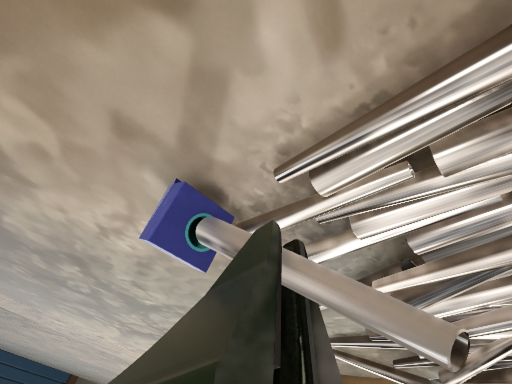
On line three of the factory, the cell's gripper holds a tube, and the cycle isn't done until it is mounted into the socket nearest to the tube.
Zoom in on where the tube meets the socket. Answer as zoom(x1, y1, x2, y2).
zoom(150, 180, 270, 300)
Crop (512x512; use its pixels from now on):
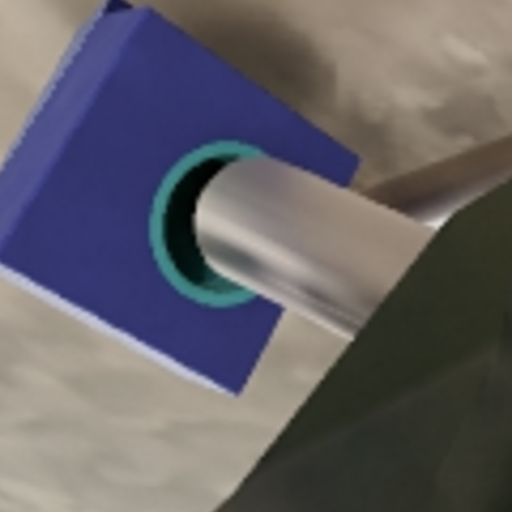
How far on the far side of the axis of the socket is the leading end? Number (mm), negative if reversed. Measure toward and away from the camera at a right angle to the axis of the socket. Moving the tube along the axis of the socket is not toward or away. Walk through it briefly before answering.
Leading end at (254, 218), socket at (227, 223)
Gap along the axis ≈ 2.7 mm
Pushed straight in, it lands at (247, 217)
Its miss has a component of 19.1 px to the far side
Scale that way ≈ 5.48 px/mm
Offset = 19.1 / 5.48 = 3.5 mm
=> 3.5
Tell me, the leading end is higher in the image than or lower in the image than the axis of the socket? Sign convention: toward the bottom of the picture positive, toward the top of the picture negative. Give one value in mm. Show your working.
Leading end at (254, 218), socket at (227, 223)
Gap along the axis ≈ 2.7 mm
Pushed straight in, it lands at (247, 217)
Its miss has a component of 7.9 px toward the top of the picture
Scale that way ≈ 6.16 px/mm
Offset = 7.9 / 6.16 = 1.3 mm
=> -1.3
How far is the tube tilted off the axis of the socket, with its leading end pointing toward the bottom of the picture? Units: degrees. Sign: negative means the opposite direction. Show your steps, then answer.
Leading end at (254, 218)
30 mm back along its center line: (334, 256)
If it were straight, that would be at (353, 228)
The difference has a component of 30.1 px toward the bottom of the picture
At about 7.05 px/mm, that's 30.1 / 7.05 = 4.3 mm
Its rear end leans asin(4.3 / 30) = 8° that way, so its leading end points toward the top of the picture
=> -8
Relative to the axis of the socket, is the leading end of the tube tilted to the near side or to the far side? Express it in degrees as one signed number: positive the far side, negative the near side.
4
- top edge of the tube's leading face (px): (266, 155)
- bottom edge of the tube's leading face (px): (243, 281)
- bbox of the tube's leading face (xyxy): [193, 155, 312, 280]
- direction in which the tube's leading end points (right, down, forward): [-0.51, -0.07, 0.85]
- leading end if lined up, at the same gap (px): (234, 224)
